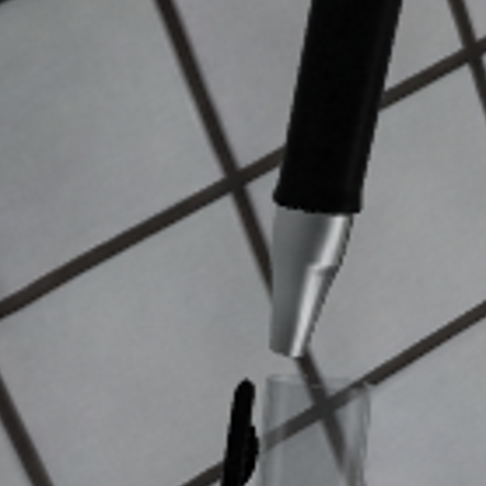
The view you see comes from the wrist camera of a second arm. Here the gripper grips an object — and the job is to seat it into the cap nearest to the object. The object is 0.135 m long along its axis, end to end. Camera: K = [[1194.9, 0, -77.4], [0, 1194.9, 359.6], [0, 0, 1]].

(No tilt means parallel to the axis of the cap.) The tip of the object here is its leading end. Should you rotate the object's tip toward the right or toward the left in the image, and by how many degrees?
Toward the right, 6°

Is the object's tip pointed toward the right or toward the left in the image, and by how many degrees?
Toward the left, 6°

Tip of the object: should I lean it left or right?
Right.

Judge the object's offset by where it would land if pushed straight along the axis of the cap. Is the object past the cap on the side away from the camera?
Yes

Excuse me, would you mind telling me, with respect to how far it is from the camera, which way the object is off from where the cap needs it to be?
Too far from the camera

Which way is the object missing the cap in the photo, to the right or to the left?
It's missing it to the left.

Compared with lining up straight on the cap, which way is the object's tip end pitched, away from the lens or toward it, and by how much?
Away from the lens, 7°

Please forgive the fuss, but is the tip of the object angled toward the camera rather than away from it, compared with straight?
No
